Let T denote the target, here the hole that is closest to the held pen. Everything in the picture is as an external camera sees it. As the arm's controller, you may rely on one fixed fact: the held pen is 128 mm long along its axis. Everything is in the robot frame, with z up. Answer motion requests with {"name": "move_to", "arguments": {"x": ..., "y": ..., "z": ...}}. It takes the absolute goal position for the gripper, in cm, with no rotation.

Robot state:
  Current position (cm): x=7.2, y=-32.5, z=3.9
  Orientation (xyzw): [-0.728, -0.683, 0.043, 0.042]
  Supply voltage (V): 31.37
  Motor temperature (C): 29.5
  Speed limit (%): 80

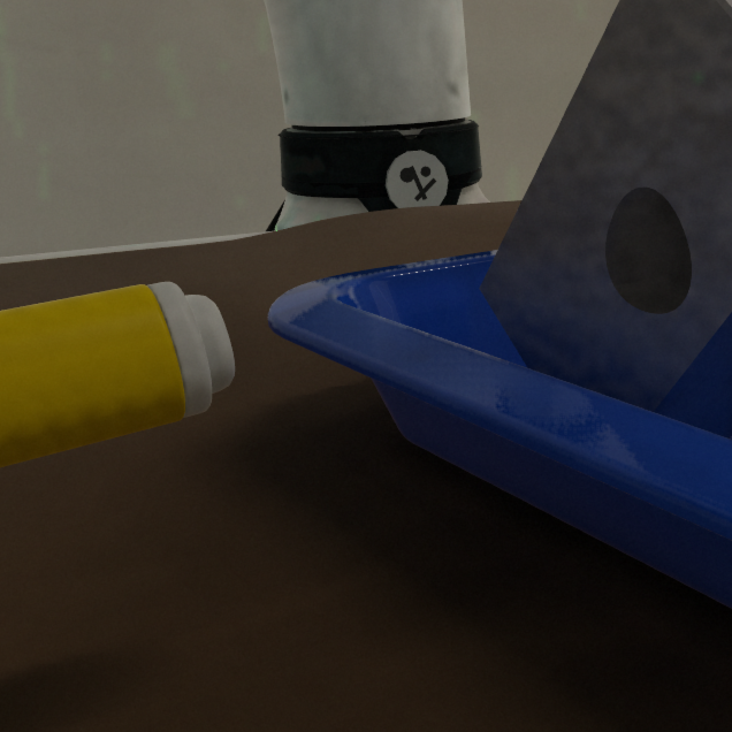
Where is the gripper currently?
x=7.2, y=-32.5, z=3.9
